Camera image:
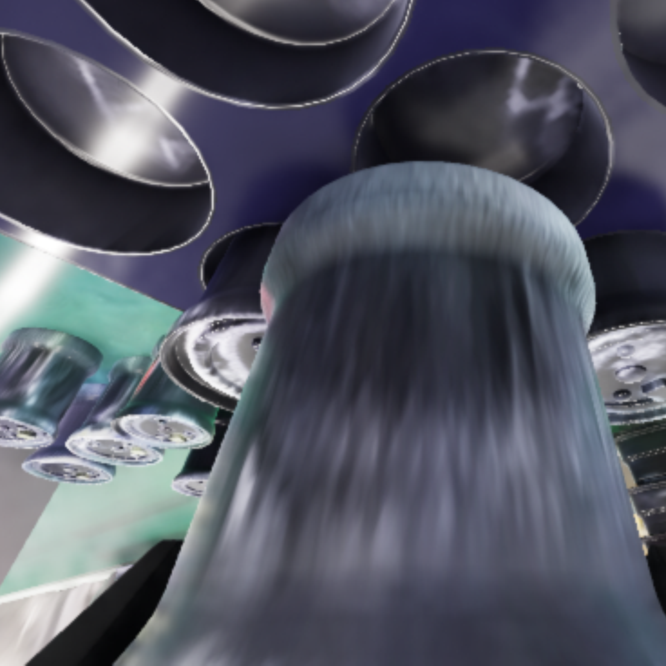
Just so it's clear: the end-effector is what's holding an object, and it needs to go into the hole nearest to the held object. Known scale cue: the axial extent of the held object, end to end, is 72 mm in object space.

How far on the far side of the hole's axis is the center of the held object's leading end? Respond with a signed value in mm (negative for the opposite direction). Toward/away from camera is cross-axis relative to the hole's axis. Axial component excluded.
2.0
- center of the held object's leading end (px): (432, 281)
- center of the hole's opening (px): (481, 176)
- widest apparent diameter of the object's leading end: 309 px
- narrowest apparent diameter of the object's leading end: 199 px
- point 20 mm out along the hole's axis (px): (484, 223)
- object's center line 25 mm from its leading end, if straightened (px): (428, 382)
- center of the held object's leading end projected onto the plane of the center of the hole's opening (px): (437, 182)
